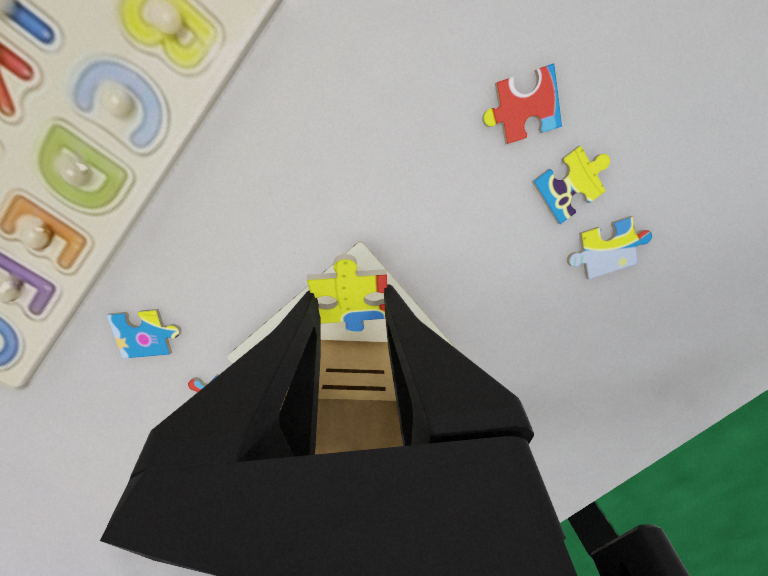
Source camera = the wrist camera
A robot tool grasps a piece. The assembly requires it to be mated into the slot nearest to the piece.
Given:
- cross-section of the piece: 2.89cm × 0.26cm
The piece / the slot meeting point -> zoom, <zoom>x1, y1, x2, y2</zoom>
<zoom>230, 210, 490, 470</zoom>
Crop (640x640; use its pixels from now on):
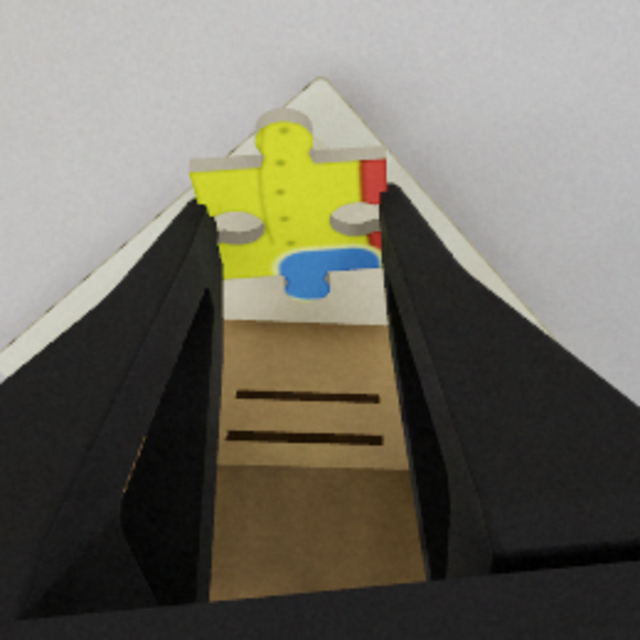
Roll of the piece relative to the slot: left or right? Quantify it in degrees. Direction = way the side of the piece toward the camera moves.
Right, 3°
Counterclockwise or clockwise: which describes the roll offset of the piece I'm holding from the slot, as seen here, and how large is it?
Counterclockwise, 3°.
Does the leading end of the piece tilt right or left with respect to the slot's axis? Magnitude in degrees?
Right, 6°
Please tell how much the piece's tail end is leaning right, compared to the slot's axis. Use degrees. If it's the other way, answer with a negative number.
-6
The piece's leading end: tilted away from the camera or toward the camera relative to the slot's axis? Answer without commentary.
Away
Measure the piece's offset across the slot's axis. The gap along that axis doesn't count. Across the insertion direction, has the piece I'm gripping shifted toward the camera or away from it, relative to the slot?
It has shifted away from the camera.
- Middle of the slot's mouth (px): x=304, y=437
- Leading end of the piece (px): x=309, y=295
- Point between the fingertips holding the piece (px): x=298, y=219
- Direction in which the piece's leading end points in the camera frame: [0.02, 0.62, 0.78]
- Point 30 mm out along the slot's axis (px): x=310, y=292
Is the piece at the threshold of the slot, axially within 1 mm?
No
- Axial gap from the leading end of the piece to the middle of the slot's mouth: 27.7 mm
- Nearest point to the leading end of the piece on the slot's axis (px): x=310, y=304
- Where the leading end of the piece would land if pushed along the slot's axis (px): x=304, y=426
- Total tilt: 34°
